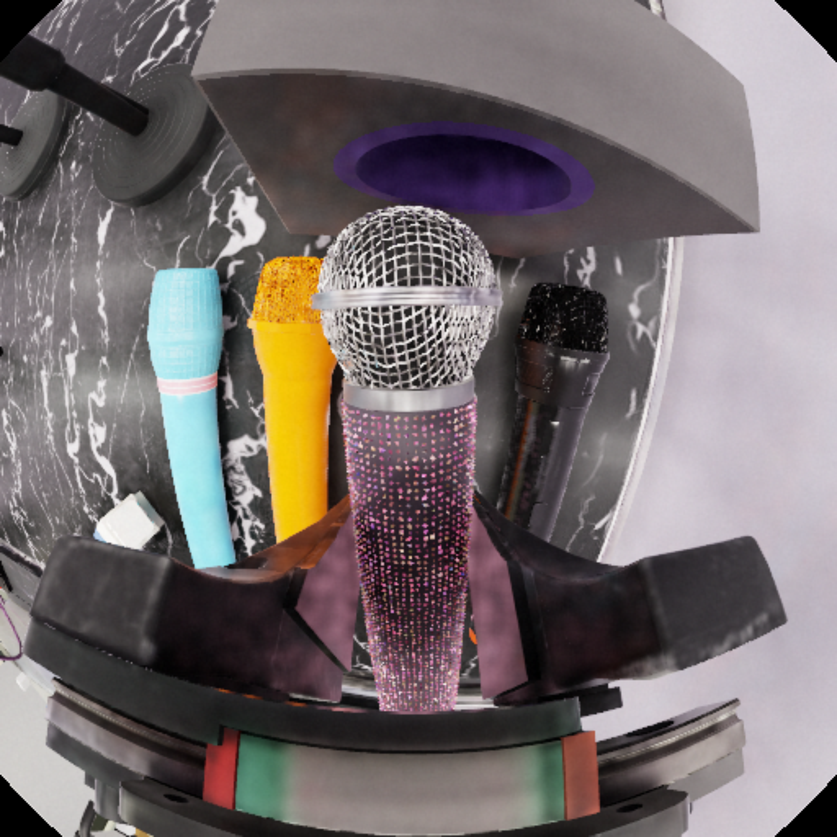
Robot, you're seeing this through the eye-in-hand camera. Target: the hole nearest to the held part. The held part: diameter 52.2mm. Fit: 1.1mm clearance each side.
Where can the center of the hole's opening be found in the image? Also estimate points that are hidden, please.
(463,181)
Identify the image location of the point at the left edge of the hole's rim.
(356,174)
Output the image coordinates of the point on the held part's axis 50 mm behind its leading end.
(408,383)
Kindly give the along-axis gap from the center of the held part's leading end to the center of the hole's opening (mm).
6.5 mm
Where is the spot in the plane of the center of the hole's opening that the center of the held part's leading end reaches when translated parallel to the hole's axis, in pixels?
(407,187)
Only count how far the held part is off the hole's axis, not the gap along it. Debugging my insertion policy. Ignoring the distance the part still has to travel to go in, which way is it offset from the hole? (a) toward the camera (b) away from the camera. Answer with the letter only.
b
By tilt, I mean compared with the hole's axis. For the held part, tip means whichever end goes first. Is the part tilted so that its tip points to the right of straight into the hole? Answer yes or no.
no
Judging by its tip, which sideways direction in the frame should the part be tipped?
Right
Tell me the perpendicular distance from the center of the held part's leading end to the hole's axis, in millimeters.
17.5 mm
